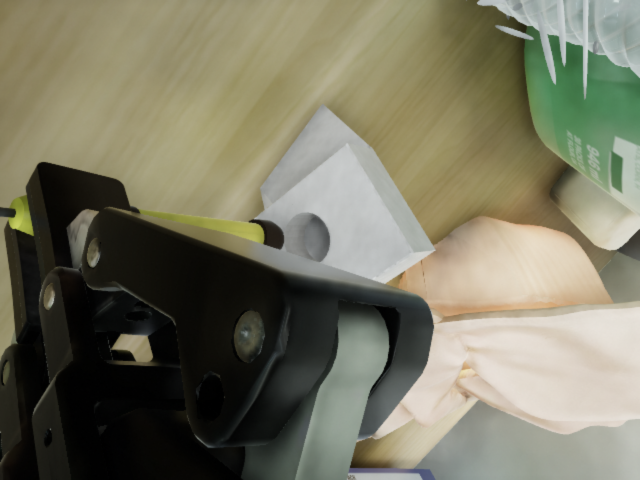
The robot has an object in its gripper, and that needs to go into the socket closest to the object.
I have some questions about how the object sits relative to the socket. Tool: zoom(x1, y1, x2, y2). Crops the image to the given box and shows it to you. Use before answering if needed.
zoom(180, 160, 360, 340)
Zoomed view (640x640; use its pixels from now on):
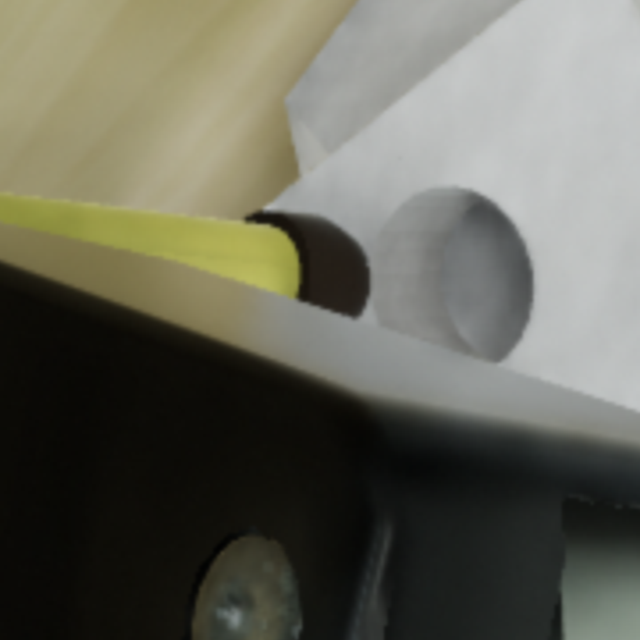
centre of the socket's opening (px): (450, 282)
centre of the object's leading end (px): (330, 282)
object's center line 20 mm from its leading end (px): (179, 258)
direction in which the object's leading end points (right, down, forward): [0.60, 0.10, 0.79]
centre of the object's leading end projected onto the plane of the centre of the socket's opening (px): (364, 280)
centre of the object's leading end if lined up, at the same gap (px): (418, 283)
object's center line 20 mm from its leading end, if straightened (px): (202, 287)

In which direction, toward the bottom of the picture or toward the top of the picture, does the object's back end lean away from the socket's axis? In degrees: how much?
up, 7.7°

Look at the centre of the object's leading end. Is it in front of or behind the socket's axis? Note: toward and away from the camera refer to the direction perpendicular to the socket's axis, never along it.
behind

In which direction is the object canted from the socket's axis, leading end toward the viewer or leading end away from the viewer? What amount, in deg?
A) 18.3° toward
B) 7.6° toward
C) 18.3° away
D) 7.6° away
B

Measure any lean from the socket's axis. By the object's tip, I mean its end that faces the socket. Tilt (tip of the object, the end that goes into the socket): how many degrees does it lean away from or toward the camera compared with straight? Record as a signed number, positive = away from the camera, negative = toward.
-7.6°
